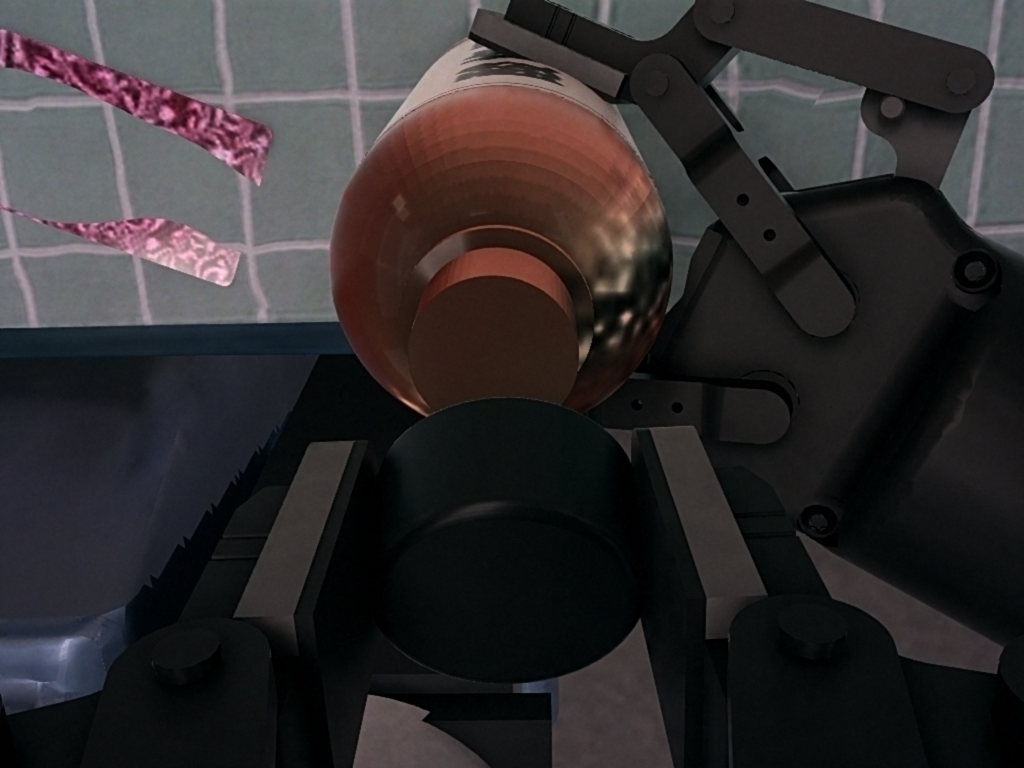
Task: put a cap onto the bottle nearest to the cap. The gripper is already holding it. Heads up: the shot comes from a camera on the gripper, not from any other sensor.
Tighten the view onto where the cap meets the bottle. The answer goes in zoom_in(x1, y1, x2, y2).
zoom_in(190, 158, 800, 768)
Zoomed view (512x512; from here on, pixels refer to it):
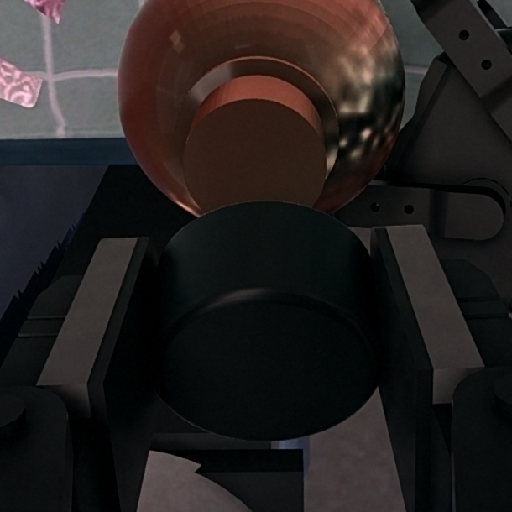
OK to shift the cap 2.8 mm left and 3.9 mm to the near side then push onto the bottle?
No. Swing the cap's rear end 2 degrees left and 15 degrees to the near side, pivoting on its leading end. Then make that move, and push it straight on.
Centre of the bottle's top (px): (254, 167)
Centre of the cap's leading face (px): (265, 283)
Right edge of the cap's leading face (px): (373, 287)
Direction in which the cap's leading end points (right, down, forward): [-0.01, -0.62, 0.78]
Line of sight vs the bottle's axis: 22 degrees
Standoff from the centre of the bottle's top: 32.9 mm
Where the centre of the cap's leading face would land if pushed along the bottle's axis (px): (269, 189)
